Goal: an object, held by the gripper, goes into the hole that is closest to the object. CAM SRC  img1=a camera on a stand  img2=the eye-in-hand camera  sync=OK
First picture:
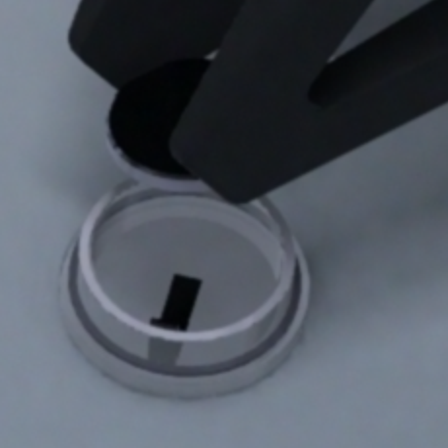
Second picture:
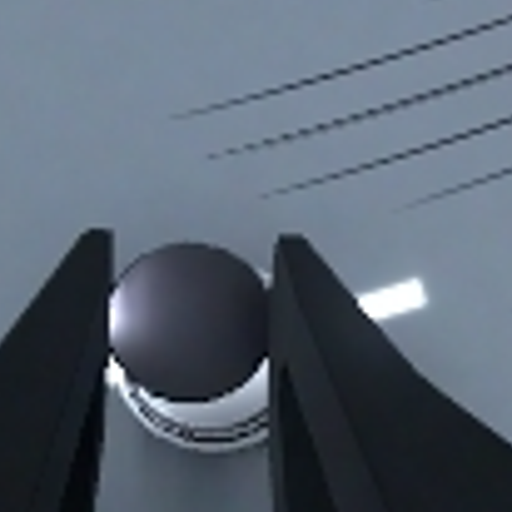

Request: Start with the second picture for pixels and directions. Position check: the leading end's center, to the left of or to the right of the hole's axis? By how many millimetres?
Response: 0.2 mm right
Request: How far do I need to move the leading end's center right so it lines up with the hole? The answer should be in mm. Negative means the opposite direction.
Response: -0.2
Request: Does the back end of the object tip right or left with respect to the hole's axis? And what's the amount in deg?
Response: 10° right
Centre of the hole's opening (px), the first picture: (187, 252)
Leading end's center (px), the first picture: (193, 136)
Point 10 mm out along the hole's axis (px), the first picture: (190, 200)
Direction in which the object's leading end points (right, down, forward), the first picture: [0.06, 0.69, 0.72]
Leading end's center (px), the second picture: (189, 325)
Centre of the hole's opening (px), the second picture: (209, 349)
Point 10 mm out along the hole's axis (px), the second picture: (200, 339)
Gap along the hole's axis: 21.8 mm
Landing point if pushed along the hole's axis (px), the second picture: (211, 348)
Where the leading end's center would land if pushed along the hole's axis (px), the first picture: (185, 251)
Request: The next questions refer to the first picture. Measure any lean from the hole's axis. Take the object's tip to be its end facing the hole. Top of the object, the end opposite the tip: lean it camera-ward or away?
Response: Camera-ward
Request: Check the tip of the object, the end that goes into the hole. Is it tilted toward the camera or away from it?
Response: Toward the camera
